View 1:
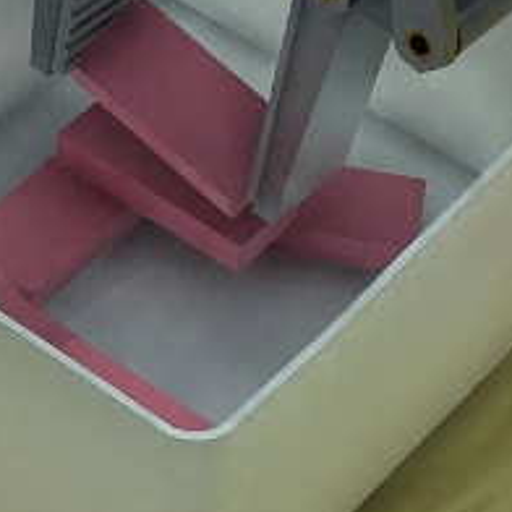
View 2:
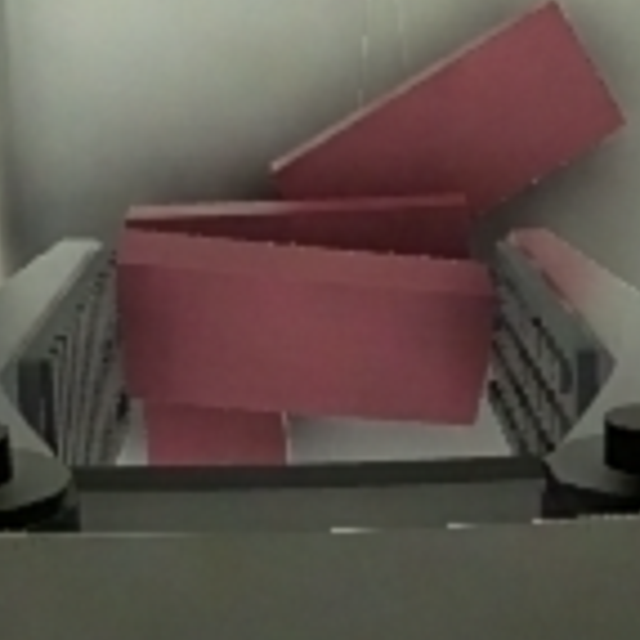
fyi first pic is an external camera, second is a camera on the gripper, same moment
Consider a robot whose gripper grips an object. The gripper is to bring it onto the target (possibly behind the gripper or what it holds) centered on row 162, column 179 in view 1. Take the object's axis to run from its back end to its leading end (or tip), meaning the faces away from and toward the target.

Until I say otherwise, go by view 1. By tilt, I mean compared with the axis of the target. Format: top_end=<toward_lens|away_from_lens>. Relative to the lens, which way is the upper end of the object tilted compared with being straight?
top_end=toward_lens
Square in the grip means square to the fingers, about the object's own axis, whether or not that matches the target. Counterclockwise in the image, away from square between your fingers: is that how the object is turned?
No
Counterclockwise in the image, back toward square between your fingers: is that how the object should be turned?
Yes
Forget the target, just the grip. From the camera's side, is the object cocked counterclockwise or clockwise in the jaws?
clockwise
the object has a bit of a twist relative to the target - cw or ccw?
cw
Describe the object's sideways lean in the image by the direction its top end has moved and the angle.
Left, 9°
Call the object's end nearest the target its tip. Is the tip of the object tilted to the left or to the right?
The tip is tilted to the right.
